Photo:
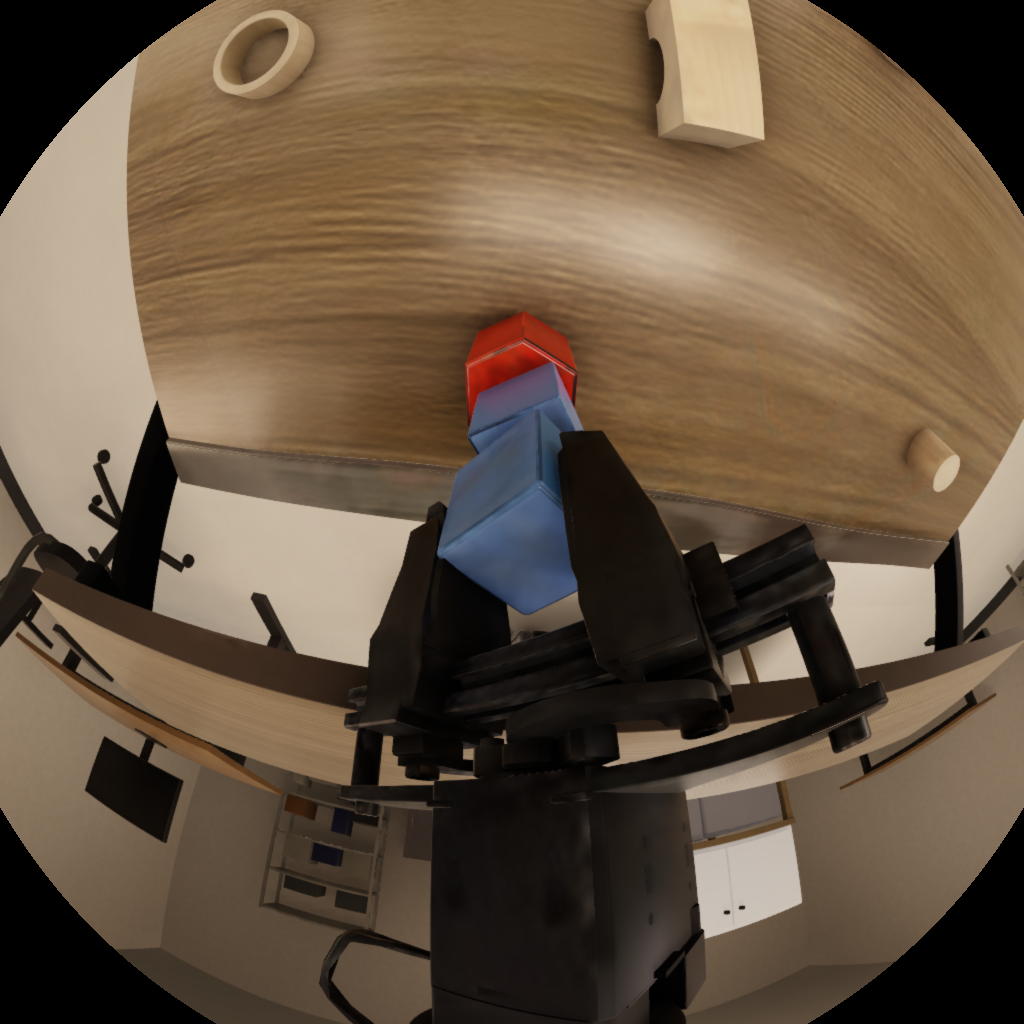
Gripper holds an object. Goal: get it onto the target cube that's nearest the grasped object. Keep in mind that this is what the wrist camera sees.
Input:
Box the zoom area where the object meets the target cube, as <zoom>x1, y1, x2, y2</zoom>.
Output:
<zoom>390, 350, 700, 660</zoom>
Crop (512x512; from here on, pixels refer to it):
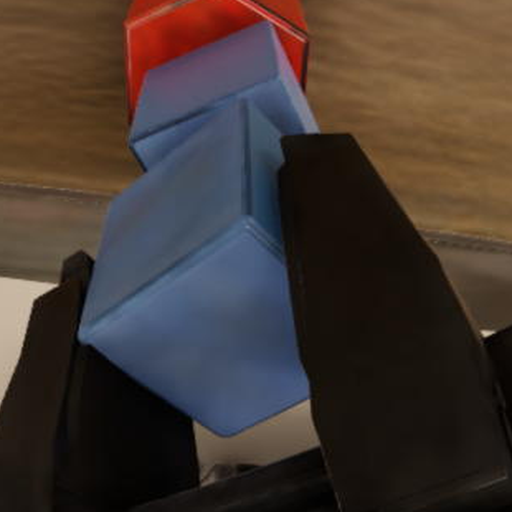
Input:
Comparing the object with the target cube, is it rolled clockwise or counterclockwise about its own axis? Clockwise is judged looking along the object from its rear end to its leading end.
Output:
counterclockwise
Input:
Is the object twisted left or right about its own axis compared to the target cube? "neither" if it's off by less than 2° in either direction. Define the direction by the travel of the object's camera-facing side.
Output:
left
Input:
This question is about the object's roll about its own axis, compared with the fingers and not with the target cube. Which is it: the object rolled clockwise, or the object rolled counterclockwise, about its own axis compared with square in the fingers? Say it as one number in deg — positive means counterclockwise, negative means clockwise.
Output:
7
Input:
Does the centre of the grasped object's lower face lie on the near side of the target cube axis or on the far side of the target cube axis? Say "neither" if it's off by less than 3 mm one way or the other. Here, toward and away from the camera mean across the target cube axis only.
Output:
neither
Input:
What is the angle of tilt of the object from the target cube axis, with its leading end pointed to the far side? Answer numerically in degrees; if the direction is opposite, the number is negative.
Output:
-1
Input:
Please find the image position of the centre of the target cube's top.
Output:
[237, 180]
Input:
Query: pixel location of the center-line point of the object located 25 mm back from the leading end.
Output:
[234, 325]
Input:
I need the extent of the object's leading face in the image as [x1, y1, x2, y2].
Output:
[104, 94, 363, 307]
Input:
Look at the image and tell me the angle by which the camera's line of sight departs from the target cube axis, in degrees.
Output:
33°
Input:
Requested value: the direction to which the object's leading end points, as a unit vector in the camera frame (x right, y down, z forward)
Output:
[0.04, -0.65, 0.76]
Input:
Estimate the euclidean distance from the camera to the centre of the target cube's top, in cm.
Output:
11.5 cm
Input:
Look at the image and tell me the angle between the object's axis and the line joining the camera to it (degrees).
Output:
36°
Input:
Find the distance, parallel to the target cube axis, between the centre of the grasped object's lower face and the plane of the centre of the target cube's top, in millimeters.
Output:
9 mm
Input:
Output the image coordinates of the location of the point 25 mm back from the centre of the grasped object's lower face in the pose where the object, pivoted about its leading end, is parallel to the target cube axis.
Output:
[236, 324]
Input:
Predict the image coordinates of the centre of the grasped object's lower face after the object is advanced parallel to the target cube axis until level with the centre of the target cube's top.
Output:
[234, 180]
